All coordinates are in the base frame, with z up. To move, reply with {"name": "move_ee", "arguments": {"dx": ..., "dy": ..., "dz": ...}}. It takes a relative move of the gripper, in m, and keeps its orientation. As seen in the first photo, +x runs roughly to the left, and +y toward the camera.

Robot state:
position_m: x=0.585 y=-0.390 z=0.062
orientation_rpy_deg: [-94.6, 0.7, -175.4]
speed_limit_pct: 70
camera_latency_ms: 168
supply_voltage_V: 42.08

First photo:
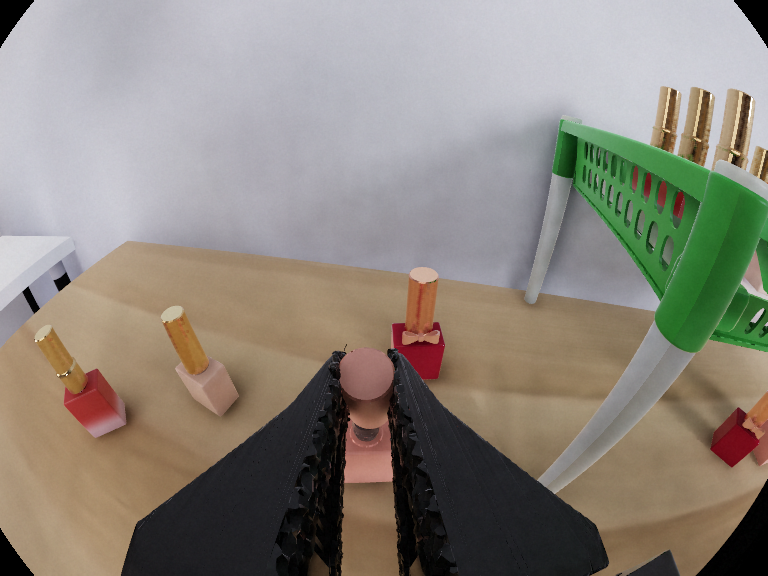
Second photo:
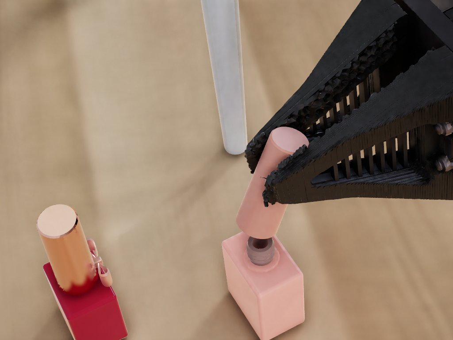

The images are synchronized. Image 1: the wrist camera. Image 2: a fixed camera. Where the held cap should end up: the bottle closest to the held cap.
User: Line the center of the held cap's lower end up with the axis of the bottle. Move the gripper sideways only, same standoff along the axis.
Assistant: {"name": "move_ee", "arguments": {"dx": 0.002, "dy": 0.000, "dz": 0.000}}
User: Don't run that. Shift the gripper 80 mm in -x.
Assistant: {"name": "move_ee", "arguments": {"dx": -0.080, "dy": 0.000, "dz": 0.000}}
